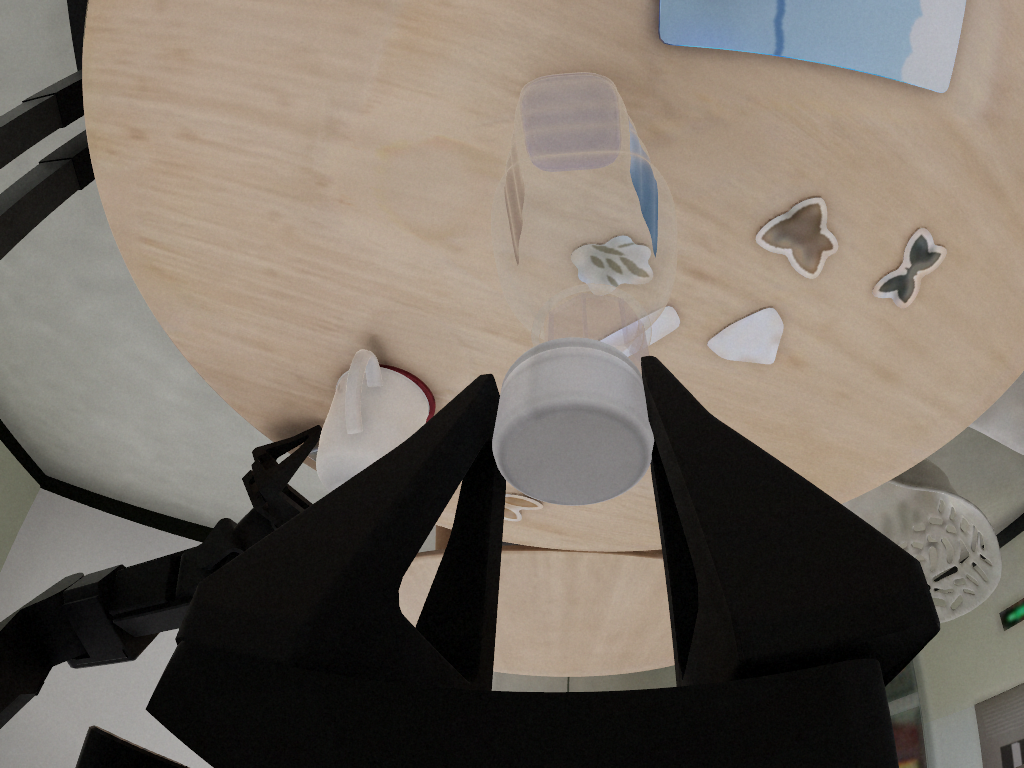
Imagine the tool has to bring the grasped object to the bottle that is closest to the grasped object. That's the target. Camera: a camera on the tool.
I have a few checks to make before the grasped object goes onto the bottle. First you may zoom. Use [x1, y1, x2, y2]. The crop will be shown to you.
[450, 260, 710, 520]
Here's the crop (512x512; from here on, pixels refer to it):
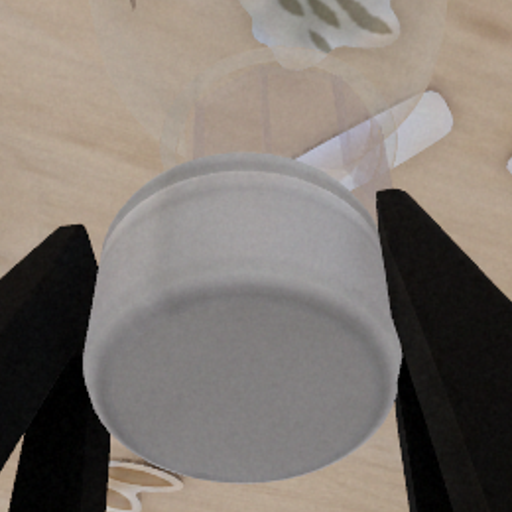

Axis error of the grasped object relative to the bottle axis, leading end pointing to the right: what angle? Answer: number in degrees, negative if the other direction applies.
0.4

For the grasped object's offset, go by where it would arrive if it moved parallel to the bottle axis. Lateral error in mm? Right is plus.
-5.5 mm

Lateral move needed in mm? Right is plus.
5.5 mm

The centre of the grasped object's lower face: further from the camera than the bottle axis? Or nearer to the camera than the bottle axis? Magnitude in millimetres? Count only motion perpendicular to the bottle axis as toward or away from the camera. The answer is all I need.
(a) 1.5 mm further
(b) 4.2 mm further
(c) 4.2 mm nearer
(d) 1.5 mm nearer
c

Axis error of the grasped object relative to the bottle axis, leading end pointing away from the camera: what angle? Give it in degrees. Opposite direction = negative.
6.9

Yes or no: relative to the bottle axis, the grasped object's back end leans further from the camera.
no

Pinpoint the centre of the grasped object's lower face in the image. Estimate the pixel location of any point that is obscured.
[243, 256]

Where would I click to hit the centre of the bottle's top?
[288, 233]

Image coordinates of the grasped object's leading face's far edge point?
[248, 351]

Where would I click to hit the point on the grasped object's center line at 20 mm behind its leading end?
[242, 385]

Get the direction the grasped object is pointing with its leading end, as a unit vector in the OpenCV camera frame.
[0.09, -0.64, 0.76]

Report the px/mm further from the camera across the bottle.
5.6

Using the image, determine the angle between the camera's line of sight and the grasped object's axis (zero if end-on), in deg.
40.4°

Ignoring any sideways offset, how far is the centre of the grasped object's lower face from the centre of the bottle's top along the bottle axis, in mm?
7.6 mm

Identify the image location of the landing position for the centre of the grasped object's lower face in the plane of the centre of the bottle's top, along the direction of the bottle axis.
[242, 210]

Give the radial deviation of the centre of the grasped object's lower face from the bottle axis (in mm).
6.9 mm
